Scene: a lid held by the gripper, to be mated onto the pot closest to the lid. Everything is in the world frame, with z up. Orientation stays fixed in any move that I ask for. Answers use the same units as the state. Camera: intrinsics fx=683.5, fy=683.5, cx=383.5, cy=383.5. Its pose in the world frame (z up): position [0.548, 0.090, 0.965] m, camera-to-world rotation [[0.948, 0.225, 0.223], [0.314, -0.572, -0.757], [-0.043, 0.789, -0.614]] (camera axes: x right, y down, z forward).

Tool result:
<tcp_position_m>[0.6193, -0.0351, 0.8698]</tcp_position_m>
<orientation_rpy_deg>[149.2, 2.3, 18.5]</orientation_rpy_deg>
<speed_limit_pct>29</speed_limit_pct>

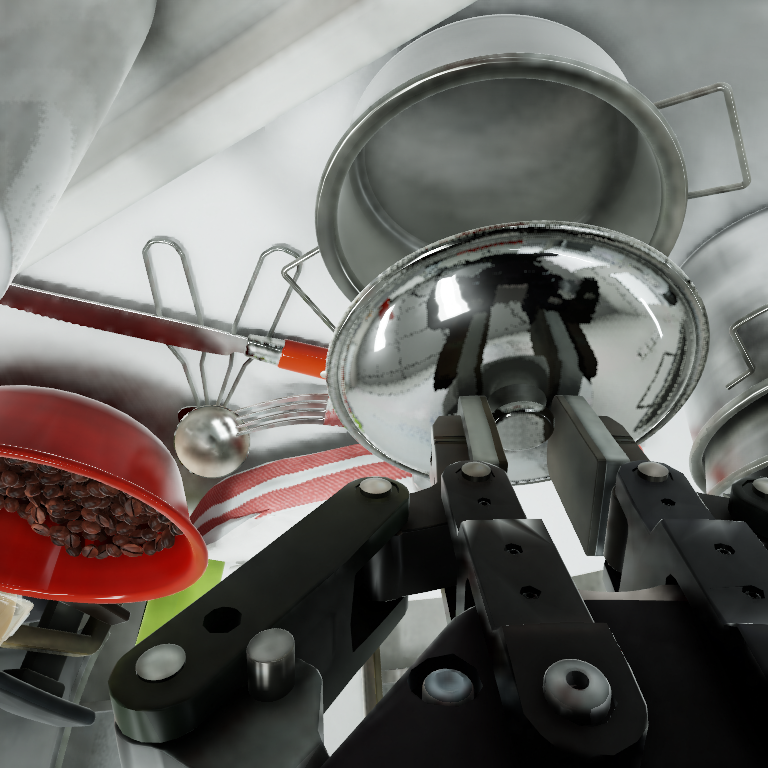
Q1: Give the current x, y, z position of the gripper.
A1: [0.6193, -0.0351, 0.8698]
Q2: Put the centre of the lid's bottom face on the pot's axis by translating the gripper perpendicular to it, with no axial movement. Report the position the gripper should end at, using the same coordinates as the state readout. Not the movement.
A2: [0.6109, -0.0223, 0.8698]
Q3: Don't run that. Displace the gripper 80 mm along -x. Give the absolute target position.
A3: [0.5393, -0.0351, 0.8698]
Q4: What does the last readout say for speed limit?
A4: 29%
